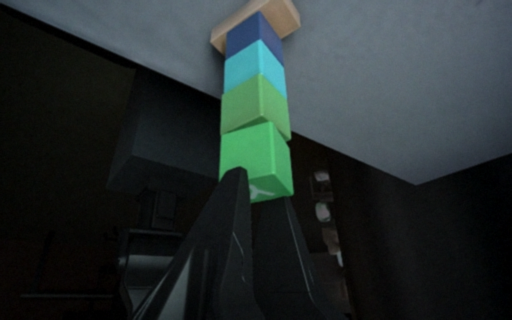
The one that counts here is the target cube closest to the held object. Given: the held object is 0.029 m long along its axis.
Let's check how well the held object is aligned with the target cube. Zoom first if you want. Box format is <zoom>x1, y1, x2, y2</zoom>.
<zoom>170, 90, 290, 210</zoom>
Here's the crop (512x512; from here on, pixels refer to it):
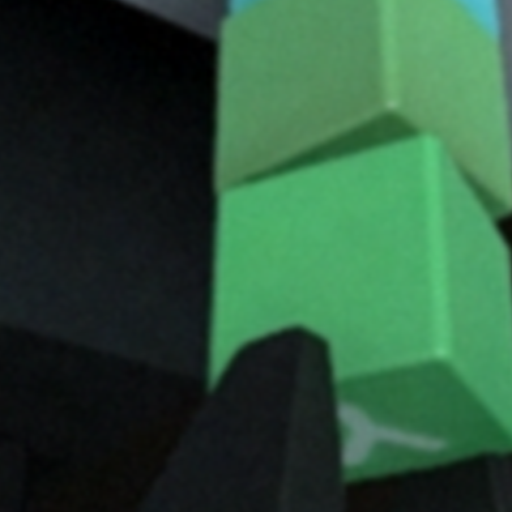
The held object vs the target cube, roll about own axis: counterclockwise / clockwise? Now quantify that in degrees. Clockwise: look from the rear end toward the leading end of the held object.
13° clockwise
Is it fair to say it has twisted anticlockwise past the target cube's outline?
No
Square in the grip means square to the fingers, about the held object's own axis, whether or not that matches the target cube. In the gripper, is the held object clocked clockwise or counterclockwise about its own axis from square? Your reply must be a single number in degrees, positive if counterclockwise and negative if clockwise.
-15
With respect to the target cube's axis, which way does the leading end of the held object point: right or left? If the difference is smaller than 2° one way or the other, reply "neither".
neither
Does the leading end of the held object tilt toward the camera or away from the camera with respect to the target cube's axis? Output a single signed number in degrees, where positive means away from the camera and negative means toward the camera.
+1
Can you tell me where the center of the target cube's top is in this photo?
[368, 205]
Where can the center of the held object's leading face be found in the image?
[368, 220]
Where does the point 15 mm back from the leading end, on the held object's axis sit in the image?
[371, 322]
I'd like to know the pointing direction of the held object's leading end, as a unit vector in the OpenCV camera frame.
[-0.02, -0.87, 0.49]
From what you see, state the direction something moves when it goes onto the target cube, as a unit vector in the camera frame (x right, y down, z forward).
[-0.03, -0.87, 0.48]
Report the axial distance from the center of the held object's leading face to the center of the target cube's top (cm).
0.2
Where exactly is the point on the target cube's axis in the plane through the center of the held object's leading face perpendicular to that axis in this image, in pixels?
[368, 218]
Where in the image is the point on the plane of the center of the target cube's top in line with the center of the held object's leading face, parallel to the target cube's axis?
[368, 206]
